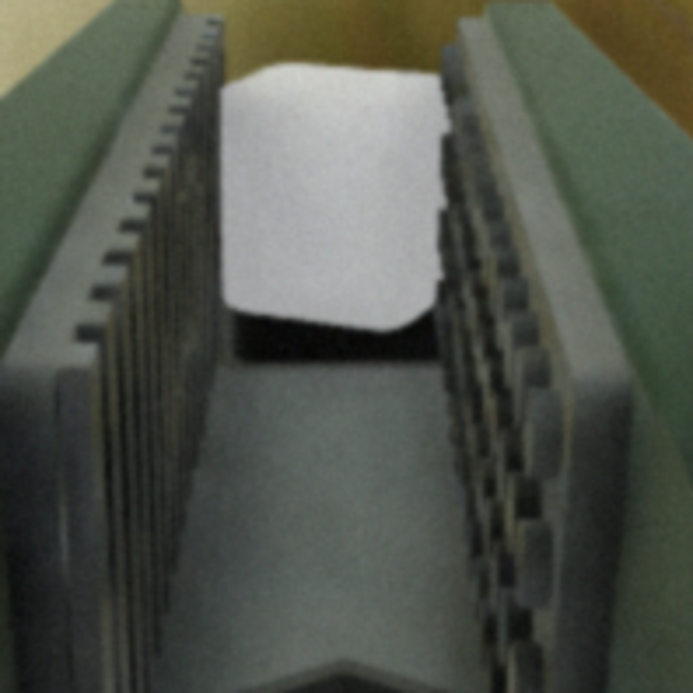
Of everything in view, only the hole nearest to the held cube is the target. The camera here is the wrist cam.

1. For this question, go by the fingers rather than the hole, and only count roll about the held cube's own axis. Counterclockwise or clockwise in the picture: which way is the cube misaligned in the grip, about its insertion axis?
clockwise

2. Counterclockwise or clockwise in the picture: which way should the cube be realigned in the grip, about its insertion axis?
counterclockwise

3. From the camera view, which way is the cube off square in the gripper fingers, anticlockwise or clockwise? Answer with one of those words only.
clockwise

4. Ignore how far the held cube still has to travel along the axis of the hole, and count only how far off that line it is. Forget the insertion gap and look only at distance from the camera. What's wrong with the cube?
Too close to the camera.

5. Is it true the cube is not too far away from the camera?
Yes

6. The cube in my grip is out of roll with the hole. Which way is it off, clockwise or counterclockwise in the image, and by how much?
Clockwise, by 24°.

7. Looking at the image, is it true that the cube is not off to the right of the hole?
Yes

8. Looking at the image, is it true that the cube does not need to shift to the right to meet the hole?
No
